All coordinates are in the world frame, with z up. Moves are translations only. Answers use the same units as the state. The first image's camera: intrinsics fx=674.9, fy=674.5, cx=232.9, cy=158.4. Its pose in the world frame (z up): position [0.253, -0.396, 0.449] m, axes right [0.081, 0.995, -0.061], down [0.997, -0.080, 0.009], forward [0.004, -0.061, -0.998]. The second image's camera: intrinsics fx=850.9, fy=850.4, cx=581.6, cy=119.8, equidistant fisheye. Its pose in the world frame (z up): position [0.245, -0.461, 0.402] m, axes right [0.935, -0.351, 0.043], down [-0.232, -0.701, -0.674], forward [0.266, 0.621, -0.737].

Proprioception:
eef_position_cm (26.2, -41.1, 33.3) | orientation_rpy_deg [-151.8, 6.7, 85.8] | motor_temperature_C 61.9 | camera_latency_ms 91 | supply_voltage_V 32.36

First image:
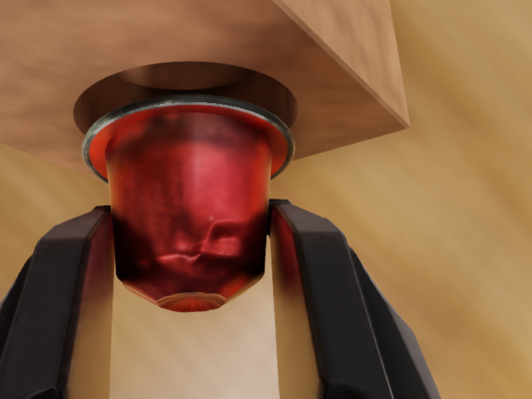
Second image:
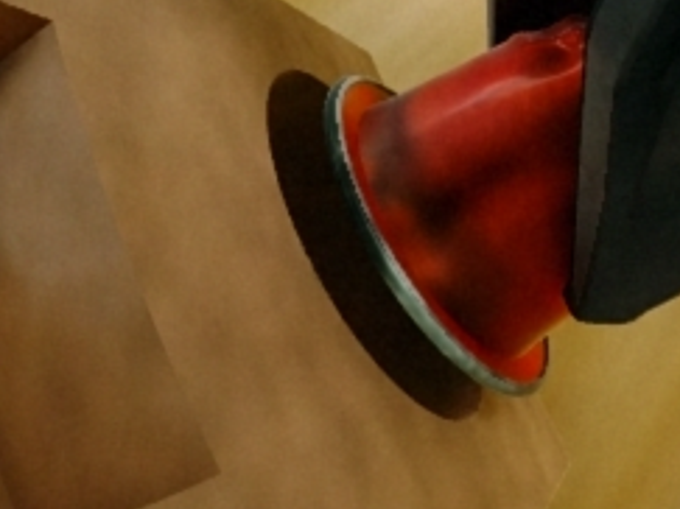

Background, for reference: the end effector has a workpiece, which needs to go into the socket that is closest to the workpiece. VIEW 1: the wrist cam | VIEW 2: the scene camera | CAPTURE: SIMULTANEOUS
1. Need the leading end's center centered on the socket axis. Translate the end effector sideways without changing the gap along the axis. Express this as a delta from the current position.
(-0.1, 0.0, 0.3)
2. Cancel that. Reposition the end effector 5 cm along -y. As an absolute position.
(26.2, -46.1, 33.3)
